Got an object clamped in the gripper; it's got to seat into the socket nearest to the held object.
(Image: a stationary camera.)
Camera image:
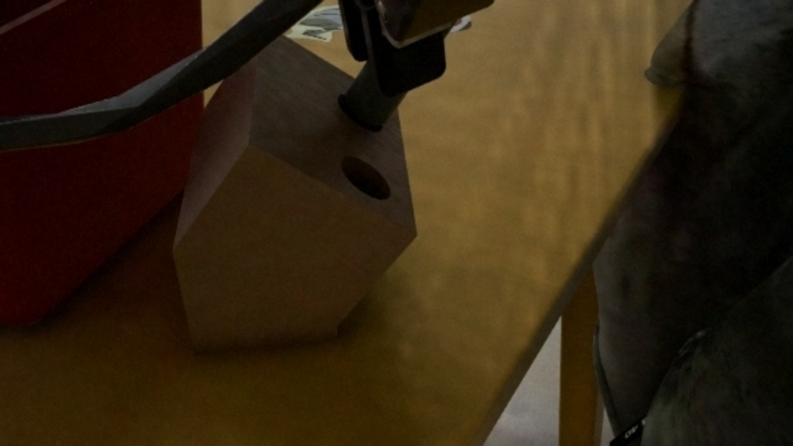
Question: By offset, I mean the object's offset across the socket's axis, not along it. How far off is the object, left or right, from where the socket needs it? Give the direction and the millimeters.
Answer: 1 mm right
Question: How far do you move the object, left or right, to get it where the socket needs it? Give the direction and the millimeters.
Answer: 1 mm left
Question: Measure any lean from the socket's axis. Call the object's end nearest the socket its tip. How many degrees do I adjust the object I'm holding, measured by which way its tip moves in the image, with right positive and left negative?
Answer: -4°
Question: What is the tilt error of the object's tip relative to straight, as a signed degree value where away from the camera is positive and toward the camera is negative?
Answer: +4°
